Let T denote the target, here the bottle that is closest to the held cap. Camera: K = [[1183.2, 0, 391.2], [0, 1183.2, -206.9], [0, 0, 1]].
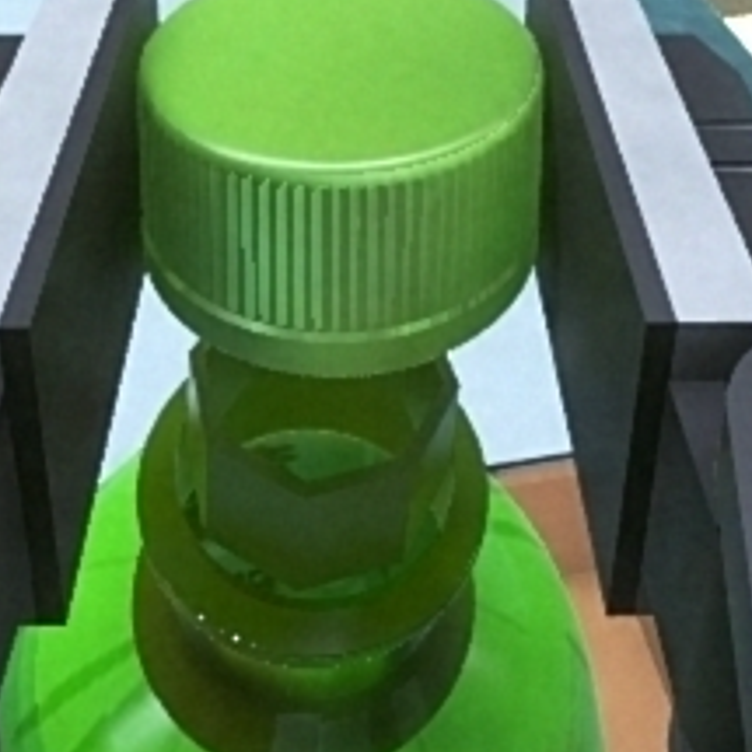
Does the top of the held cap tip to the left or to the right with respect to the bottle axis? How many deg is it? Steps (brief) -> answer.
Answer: Leading end at (342, 222)
10 mm back along its center line: (341, 112)
If it were straight, that would be at (350, 119)
The difference has a component of 9.7 px to the left
At about 13.45 px/mm, that's 9.7 / 13.45 = 0.7 mm
Its top leans asin(0.7 / 10) = 4° that way, so its leading end points to the right
So: left, 4°
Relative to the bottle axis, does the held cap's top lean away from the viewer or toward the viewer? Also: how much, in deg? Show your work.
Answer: If it were straight, the held cap would be seen about 46° from end-on
It's seen about 50° from end-on
Its top leans 50 - 46 = 4° away from the viewer, so its leading end points toward the viewer
So: away, 4°
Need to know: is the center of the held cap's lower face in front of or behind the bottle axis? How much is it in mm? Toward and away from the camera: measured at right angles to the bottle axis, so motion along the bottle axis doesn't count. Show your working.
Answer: Leading end at (342, 222), bottle at (324, 368)
Gap along the axis ≈ 24.2 mm
Pushed straight on, it lands at (323, 436)
Its miss has a component of 67.9 px toward the viewer
Scale that way ≈ 9.96 px/mm
Offset = 67.9 / 9.96 = 6.8 mm
So: in front, 6.8 mm
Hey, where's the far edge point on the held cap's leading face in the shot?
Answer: (352, 108)
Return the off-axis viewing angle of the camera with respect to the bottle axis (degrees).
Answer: 40°
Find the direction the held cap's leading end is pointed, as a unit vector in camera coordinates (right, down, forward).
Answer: [-0.01, 0.94, 0.34]
